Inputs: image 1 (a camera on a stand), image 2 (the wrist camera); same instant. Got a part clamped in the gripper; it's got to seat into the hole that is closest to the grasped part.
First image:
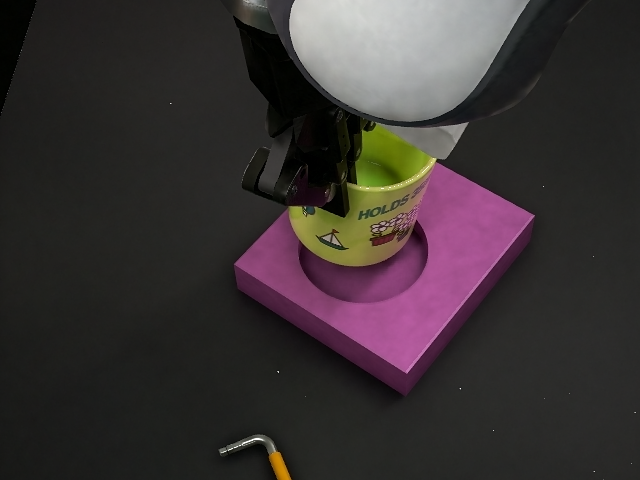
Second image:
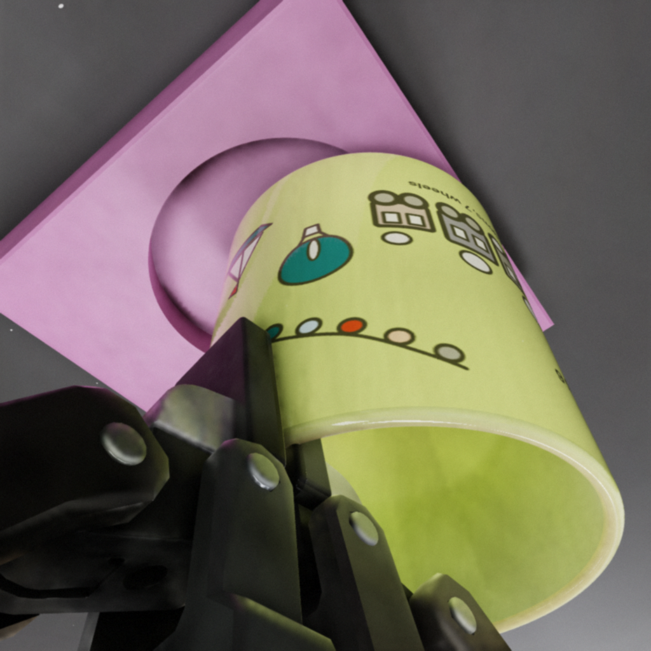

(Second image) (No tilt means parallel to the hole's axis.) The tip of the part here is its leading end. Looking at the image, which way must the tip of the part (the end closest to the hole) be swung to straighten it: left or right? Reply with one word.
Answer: left
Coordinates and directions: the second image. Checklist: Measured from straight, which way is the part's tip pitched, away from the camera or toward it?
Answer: The tip is pitched 3° toward the camera.
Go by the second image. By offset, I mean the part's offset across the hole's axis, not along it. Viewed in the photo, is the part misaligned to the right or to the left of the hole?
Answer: Right
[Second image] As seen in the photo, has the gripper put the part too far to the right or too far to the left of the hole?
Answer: It has put it too far to the right.
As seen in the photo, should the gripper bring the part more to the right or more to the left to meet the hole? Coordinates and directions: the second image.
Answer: It should bring it more to the left.
